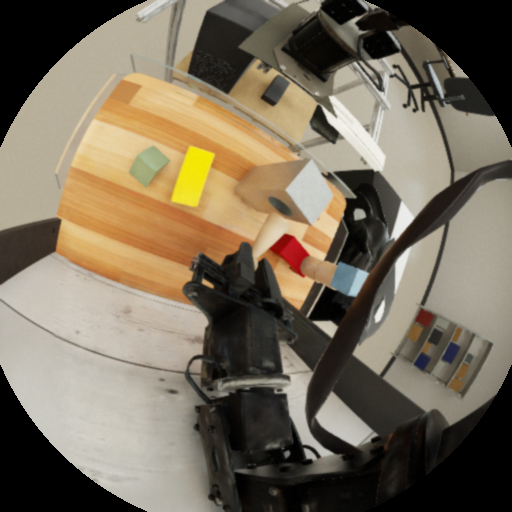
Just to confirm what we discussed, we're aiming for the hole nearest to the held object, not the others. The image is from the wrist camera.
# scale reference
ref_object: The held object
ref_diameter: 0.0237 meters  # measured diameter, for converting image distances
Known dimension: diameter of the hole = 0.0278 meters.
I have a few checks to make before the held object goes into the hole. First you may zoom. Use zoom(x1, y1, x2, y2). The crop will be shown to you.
zoom(230, 170, 330, 270)
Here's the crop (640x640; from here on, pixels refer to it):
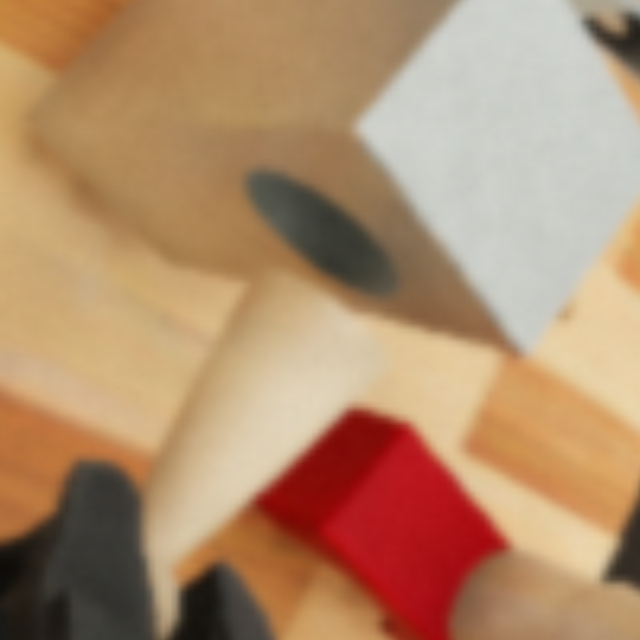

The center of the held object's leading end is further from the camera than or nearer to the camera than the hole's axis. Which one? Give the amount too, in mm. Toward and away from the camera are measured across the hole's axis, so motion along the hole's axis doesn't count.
Hard to tell from this view: somewhere between 8 mm nearer and 4 mm further. I'd look again from closer, or from another side.

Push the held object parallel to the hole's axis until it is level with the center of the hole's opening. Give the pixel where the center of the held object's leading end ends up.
(360, 270)

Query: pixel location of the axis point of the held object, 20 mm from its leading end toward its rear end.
(239, 427)

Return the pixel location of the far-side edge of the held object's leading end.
(308, 334)

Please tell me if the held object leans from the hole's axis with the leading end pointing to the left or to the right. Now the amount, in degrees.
1° left

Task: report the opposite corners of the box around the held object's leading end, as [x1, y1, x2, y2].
[256, 265, 389, 371]

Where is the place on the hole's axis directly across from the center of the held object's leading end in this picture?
(282, 284)

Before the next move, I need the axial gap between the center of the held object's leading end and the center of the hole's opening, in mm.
10

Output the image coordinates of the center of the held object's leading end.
(322, 319)

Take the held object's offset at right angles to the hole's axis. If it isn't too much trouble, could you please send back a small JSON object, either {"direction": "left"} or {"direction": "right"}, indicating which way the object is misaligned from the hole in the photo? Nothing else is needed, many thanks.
{"direction": "right"}

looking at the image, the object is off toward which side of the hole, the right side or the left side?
the right side
